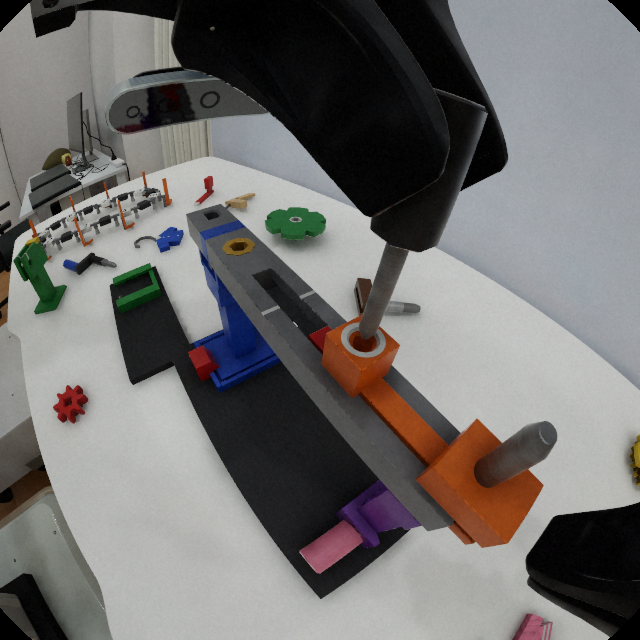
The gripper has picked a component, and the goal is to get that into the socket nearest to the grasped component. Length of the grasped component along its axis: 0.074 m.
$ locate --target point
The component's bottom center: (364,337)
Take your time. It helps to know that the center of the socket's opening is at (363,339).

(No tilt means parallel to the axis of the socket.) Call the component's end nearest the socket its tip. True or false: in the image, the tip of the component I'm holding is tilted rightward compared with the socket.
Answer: False
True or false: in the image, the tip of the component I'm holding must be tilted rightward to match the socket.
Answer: True
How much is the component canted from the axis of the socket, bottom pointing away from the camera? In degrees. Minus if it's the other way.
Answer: 2
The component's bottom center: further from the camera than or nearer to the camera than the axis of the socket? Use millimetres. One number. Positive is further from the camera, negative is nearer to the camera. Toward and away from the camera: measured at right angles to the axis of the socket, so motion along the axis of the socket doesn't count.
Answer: 0
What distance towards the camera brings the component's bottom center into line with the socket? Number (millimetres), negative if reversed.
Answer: 0
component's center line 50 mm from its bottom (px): (414,196)
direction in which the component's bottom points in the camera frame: [-0.12, 0.65, 0.75]
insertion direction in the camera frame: [-0.08, 0.69, 0.72]
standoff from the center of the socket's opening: 1 mm
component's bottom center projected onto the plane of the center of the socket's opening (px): (363,339)
